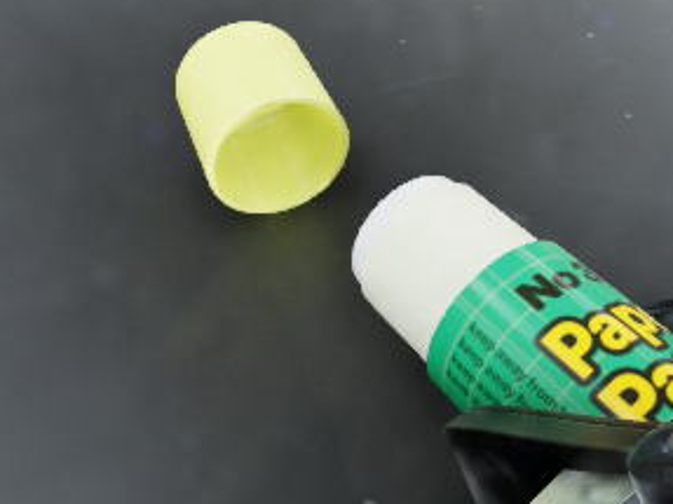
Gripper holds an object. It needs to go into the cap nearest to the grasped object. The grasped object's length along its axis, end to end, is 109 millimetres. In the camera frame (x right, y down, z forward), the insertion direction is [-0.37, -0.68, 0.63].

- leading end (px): (406, 232)
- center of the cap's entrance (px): (280, 159)
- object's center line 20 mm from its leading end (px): (479, 299)
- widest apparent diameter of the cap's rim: 136 px
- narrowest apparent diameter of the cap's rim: 98 px
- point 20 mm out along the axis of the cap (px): (313, 225)
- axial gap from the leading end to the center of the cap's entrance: 30.9 mm
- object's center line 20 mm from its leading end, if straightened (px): (456, 316)
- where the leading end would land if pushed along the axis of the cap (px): (344, 129)

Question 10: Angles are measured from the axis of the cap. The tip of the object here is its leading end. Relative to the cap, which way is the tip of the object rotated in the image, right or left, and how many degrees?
Left, 13.6 degrees

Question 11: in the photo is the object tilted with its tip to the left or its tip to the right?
left
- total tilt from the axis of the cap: 13.6 deg
